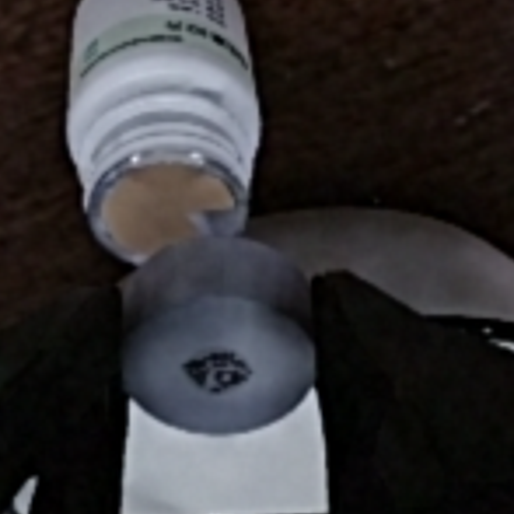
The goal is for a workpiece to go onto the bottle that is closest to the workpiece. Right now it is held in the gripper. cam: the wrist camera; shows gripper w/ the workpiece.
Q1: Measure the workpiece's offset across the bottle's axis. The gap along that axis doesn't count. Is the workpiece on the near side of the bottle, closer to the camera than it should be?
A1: No
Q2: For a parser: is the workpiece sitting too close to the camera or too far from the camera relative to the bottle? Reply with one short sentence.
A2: It is too far from the camera.
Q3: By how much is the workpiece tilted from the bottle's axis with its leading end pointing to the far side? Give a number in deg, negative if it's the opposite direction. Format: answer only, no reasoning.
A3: +7
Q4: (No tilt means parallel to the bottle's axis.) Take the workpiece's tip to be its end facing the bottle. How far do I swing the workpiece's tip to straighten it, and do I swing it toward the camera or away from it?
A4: 7°, toward the camera
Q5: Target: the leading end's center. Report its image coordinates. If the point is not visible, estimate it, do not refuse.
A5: [218, 310]
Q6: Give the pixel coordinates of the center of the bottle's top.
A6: [168, 214]
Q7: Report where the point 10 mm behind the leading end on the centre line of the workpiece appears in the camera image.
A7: [218, 361]
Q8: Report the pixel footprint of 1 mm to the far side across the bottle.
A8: 5.3
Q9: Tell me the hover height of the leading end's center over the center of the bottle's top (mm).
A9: 13 mm
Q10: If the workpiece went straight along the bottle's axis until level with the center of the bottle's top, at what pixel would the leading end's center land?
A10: [212, 241]
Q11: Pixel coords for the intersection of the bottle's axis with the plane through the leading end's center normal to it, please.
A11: [171, 283]
